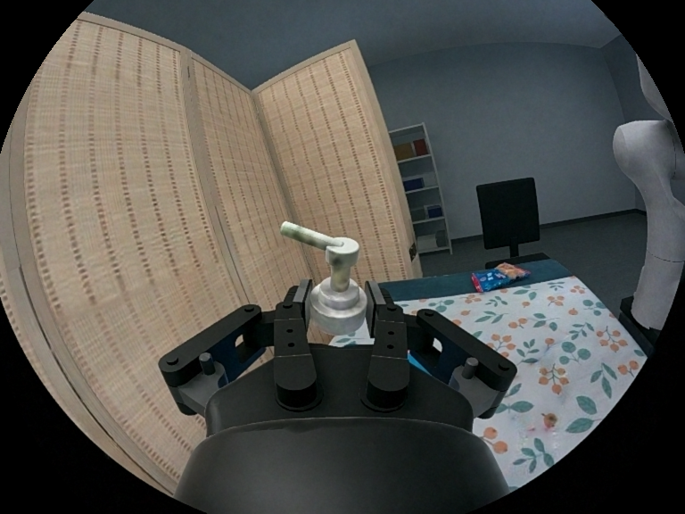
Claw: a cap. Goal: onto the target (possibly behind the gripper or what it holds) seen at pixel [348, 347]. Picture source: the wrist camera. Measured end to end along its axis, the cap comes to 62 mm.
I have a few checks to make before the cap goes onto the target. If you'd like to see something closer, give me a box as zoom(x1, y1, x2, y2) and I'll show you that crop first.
zoom(250, 240, 400, 390)
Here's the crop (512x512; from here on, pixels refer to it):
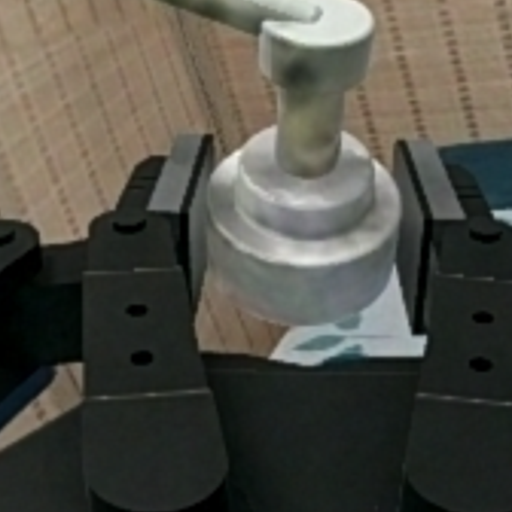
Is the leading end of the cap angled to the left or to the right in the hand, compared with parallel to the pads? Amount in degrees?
left, 2 deg
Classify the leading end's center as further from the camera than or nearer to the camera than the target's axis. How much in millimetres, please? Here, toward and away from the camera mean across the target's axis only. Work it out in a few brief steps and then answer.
Leading end at (299, 257), target at (336, 368)
Gap along the axis ≈ 29.0 mm
Pushed straight on, it lands at (336, 375)
Its miss has a component of 6.6 px nearer to the camera
Scale that way ≈ 2.68 px/mm
Offset = 6.6 / 2.68 = 2.5 mm
Final answer: nearer, 2.5 mm
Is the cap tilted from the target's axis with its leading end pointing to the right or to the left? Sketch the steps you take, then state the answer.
Leading end at (299, 257)
50 mm back along its center line: (317, 32)
If it were straight, that would be at (224, 9)
The difference has a component of 78.1 px to the right
At about 6.01 px/mm, that's 78.1 / 6.01 = 13.0 mm
Its tail end leans asin(13.0 / 50) = 15° that way, so its leading end points to the left
Final answer: left
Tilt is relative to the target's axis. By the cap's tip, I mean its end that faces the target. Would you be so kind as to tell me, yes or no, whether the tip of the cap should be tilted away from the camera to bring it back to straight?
No
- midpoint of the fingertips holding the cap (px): (303, 194)
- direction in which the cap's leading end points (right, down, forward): [-0.07, 0.85, 0.52]
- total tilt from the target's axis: 25 deg
